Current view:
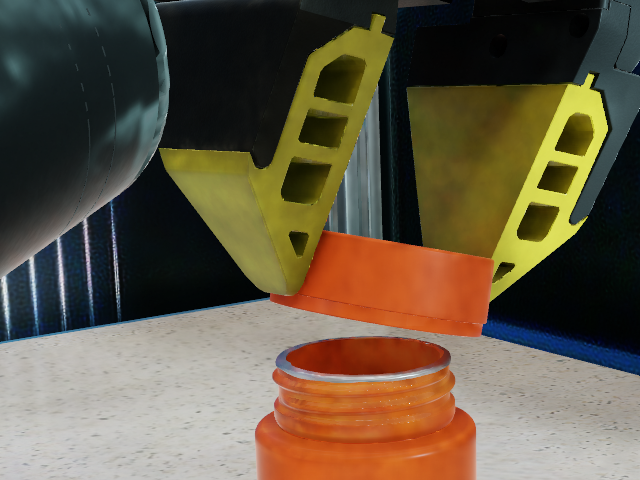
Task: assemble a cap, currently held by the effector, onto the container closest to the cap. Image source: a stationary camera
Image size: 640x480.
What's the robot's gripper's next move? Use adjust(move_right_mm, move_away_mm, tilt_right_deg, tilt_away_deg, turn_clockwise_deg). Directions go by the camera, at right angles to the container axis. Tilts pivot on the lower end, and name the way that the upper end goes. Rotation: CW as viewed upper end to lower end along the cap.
adjust(-2.9, 0.6, -11, -9, 0)
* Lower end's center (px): (374, 318)
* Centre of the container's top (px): (363, 355)
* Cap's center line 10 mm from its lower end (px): (381, 275)
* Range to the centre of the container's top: 34.2 cm
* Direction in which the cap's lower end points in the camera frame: [-0.17, 0.99, 0.00]
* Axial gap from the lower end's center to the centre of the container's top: 8.9 mm
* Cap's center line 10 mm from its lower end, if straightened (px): (373, 276)
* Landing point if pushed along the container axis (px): (375, 355)
